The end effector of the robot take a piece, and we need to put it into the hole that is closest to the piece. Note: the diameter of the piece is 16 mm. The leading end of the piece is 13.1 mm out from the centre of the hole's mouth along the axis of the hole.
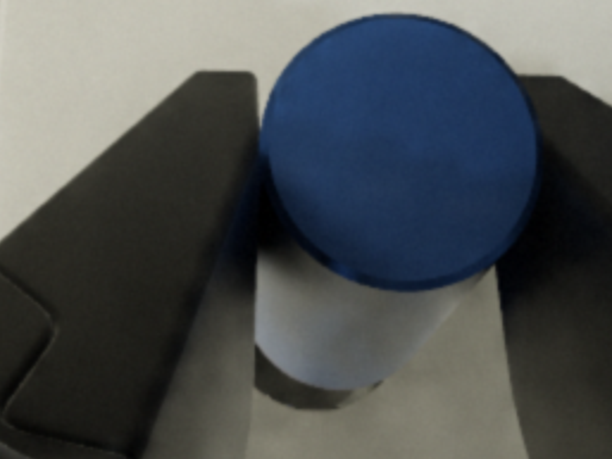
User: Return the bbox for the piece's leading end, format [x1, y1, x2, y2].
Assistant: [241, 196, 434, 390]
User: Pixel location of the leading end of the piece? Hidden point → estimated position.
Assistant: (337, 291)
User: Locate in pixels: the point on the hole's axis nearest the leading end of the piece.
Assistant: (342, 293)
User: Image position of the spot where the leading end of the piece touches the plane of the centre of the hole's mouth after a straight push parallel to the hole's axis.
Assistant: (310, 311)
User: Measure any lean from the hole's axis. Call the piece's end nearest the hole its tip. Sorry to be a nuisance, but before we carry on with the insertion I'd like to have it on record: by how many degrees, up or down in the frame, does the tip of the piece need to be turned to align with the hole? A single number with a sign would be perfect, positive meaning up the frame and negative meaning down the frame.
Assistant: +2°
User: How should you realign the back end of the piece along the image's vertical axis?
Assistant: Tilt it down
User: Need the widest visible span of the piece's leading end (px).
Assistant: 196
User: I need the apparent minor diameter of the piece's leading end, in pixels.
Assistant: 190
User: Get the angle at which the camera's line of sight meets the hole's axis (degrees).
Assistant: 12
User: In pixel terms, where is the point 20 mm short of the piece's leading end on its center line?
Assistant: (358, 245)
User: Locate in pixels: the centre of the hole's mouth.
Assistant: (315, 312)
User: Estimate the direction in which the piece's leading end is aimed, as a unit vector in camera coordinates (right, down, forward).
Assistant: [-0.03, 0.37, 0.93]
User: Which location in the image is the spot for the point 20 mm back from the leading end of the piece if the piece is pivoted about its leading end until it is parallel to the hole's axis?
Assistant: (389, 254)
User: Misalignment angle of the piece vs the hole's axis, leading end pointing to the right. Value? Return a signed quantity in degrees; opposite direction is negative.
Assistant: 6
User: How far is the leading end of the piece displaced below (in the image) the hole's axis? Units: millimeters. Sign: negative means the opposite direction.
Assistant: 0
